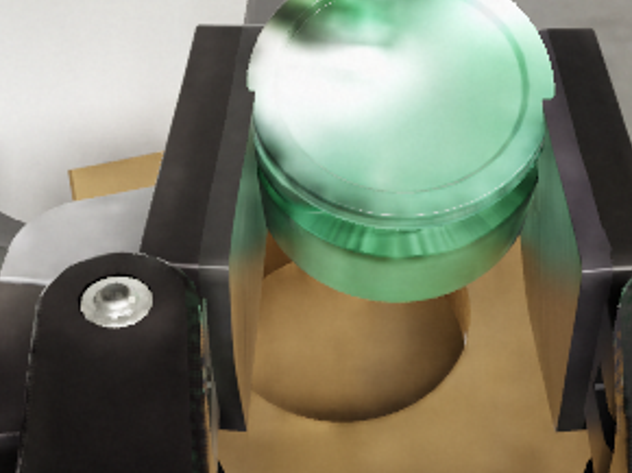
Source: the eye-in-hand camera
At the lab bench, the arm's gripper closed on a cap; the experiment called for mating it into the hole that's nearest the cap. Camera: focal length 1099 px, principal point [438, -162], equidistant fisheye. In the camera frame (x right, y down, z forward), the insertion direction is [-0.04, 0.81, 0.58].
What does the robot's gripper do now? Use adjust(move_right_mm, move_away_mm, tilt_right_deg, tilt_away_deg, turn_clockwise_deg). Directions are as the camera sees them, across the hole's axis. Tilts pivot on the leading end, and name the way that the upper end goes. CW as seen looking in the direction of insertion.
adjust(-6.4, -0.6, 0, 10, 0)
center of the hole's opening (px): [342, 308]
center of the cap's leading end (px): [394, 174]
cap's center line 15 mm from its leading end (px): [397, 104]
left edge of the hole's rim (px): [214, 306]
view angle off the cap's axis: 27.2°
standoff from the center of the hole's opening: 28.6 mm
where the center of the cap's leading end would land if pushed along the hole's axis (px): [392, 303]
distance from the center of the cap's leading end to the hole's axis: 6.4 mm
